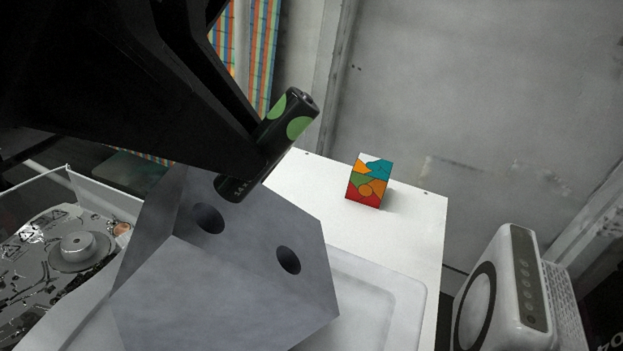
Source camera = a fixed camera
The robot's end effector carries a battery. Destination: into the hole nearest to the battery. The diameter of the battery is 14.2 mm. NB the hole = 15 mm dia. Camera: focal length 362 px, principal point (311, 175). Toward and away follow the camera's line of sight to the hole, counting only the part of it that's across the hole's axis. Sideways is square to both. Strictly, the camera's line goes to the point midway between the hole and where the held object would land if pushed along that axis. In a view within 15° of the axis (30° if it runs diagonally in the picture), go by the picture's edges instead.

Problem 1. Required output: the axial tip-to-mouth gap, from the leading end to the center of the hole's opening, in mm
8 mm

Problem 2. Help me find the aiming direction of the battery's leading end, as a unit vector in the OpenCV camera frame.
[-0.65, 0.68, 0.34]

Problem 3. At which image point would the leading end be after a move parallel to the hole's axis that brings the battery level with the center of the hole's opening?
(214, 203)

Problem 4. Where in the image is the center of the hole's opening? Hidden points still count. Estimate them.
(208, 217)

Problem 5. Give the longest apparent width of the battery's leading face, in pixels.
36 px

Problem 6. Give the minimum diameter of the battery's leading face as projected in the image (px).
18 px

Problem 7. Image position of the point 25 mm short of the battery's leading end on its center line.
(264, 147)

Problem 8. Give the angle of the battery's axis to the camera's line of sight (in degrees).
60°

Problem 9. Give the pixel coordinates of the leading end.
(227, 191)

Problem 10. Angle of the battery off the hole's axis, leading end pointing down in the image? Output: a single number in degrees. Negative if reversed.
+4

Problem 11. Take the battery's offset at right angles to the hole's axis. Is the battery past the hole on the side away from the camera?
Yes
